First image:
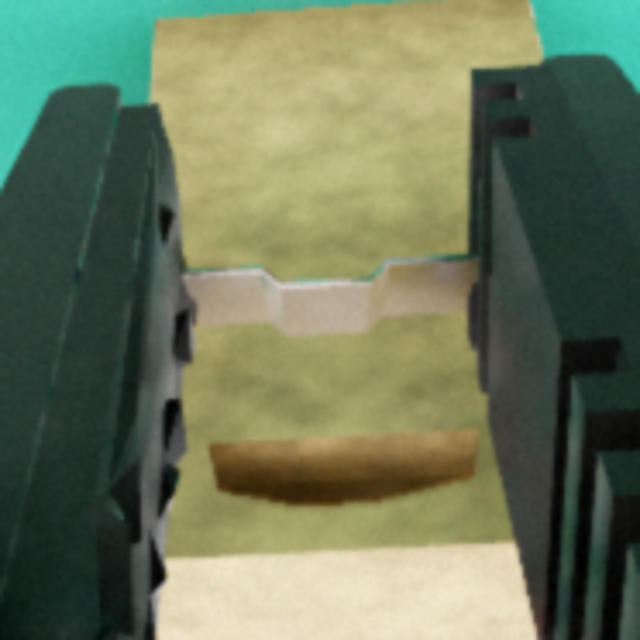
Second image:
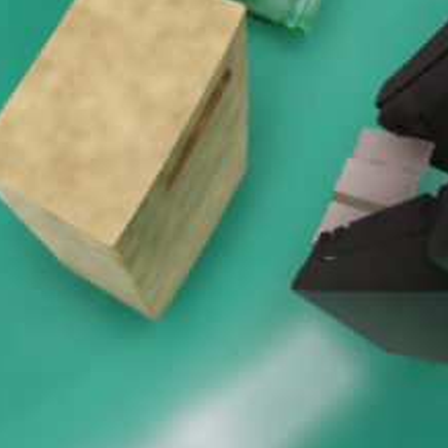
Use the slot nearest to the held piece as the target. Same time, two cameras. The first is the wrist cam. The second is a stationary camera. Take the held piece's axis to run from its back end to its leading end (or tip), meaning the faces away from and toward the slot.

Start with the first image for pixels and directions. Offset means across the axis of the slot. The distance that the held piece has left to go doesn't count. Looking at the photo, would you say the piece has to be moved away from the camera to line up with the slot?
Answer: Yes
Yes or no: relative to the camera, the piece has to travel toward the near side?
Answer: No
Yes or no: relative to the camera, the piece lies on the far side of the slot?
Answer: No
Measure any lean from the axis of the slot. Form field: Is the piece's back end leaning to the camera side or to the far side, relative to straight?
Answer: The back end leans 23° to the camera side.
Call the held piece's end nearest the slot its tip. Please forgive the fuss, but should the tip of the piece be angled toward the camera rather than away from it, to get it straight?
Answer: Yes
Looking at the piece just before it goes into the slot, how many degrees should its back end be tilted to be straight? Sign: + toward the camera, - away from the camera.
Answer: -23°
